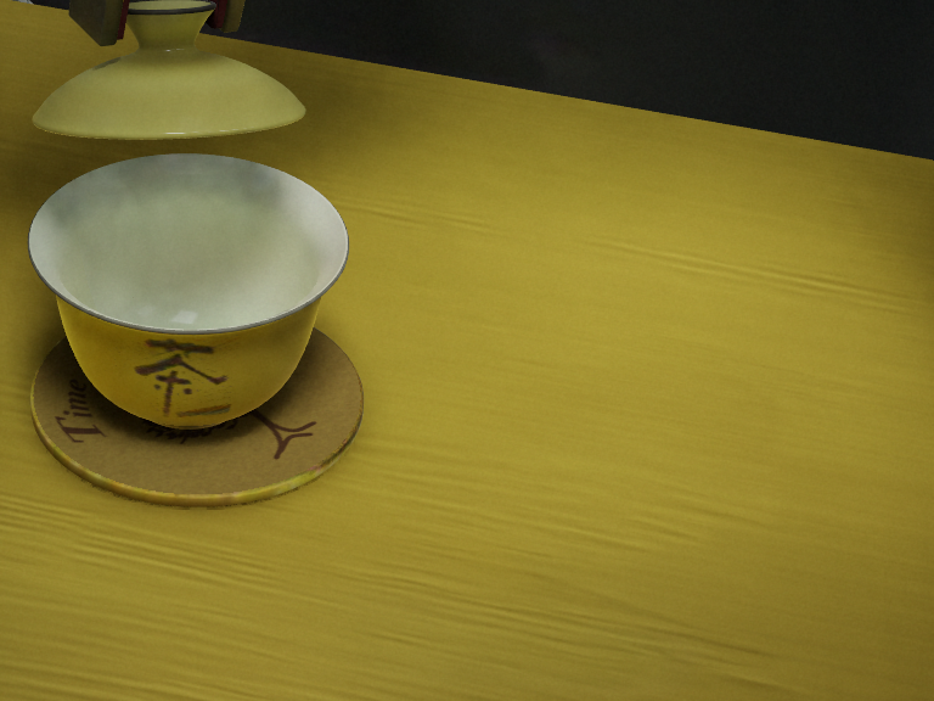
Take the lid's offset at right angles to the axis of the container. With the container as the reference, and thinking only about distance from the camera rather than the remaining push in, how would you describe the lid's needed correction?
Closer to the camera

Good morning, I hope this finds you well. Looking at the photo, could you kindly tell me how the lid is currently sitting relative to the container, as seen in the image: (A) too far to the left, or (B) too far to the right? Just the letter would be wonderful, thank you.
A

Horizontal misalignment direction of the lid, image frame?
left

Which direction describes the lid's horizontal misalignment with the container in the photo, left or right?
Left

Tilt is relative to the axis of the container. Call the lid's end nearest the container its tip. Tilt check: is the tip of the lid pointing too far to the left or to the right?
right

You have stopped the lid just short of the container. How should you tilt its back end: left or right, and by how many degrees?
Right, 3°

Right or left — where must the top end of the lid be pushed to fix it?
It must be pushed to the right.

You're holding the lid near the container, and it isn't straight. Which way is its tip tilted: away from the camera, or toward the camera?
toward

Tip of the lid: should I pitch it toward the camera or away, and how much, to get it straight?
Away, 23°

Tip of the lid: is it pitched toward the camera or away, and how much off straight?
Toward, 23°
